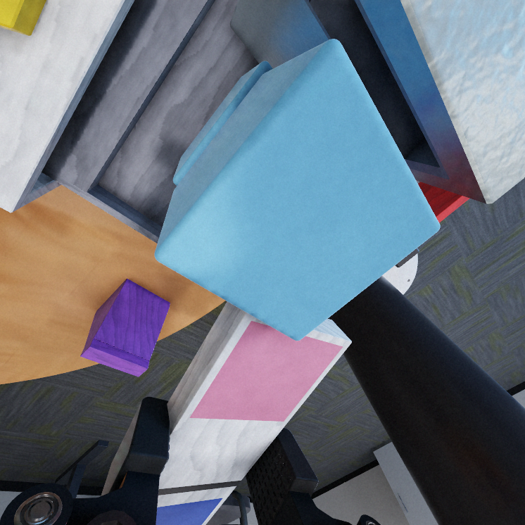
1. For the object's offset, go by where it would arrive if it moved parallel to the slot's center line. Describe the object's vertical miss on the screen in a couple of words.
Too far down
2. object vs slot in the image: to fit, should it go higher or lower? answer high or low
high
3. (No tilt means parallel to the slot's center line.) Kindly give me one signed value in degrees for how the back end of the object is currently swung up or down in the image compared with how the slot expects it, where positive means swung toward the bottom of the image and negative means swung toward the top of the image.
+12.9°
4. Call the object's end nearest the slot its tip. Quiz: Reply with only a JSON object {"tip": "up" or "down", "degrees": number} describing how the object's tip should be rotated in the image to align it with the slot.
{"tip": "down", "degrees": 12.9}
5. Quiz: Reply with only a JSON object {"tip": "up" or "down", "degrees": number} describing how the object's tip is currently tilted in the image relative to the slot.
{"tip": "up", "degrees": 12.9}
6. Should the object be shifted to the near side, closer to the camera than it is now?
Yes
